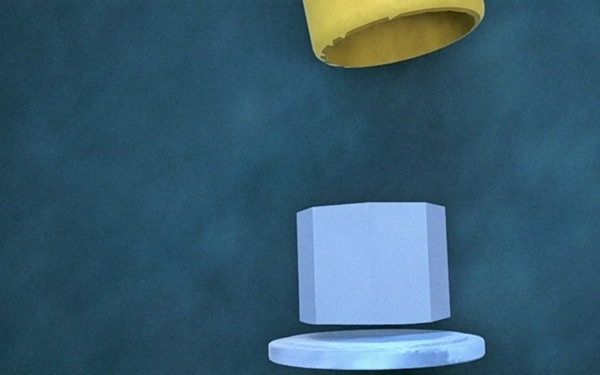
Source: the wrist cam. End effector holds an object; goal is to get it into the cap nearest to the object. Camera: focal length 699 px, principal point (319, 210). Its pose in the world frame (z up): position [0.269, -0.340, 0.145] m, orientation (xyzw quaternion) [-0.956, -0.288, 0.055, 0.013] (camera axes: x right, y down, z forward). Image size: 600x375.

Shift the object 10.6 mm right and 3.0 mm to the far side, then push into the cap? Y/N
No. Swing the object's rear end 10° right and 3° to the far side, pivoting on its leading end. Then make that move, and guide it straight in.
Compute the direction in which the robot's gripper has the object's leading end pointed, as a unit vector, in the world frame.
[-0.58, 0.81, -0.03]
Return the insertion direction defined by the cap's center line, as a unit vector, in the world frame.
[-0.71, 0.70, 0.00]
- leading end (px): (370, 209)
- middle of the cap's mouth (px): (400, 40)
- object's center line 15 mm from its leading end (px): (373, 302)
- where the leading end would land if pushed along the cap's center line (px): (336, 50)
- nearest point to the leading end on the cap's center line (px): (433, 197)
